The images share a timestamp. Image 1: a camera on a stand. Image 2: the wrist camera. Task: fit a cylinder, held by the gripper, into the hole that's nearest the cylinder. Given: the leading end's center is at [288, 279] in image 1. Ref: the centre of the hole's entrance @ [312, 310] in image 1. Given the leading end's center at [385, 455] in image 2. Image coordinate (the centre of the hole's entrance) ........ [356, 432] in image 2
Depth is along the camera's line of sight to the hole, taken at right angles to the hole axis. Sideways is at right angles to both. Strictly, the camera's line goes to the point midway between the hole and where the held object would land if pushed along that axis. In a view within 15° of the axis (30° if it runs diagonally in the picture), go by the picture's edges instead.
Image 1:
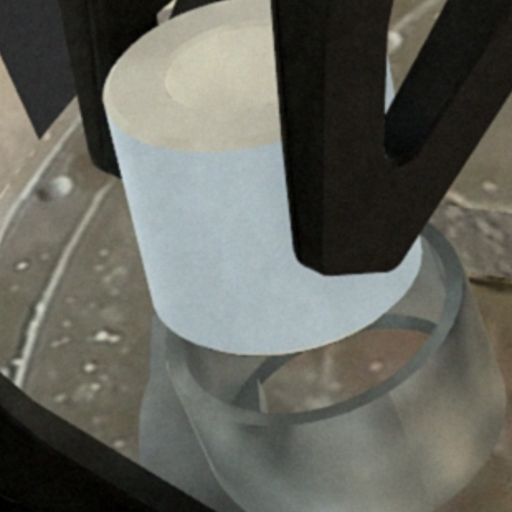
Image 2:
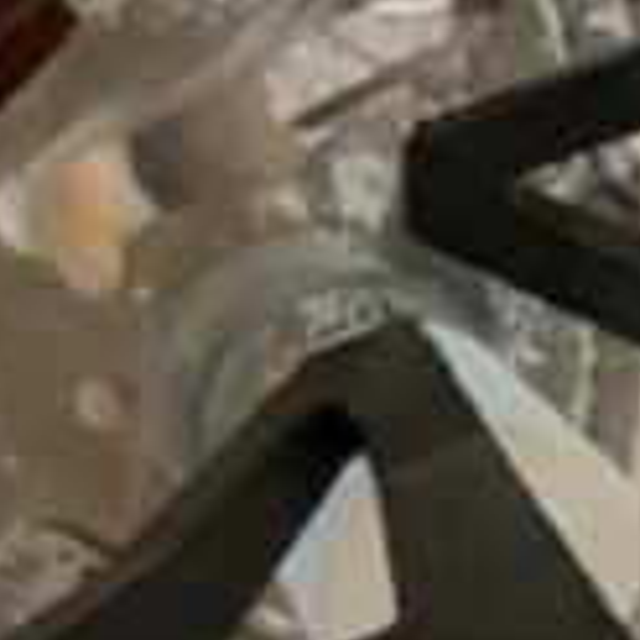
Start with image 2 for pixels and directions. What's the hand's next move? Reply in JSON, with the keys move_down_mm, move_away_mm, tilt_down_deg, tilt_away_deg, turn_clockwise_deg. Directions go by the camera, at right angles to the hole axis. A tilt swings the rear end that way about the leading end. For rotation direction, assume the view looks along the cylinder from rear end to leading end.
{"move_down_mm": -0.4, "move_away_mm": -2.3, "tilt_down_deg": -10, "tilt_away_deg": 2, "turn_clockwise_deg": 0}
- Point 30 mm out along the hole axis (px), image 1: [243, 138]
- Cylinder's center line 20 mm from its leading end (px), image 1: [260, 148]
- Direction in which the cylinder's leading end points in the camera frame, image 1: [0.17, 0.80, 0.57]
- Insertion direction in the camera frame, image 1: [0.28, 0.69, 0.66]
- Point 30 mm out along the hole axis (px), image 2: [483, 516]
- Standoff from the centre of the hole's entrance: 4.8 mm
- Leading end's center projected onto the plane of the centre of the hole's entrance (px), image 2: [368, 443]
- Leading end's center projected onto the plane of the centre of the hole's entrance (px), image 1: [298, 305]
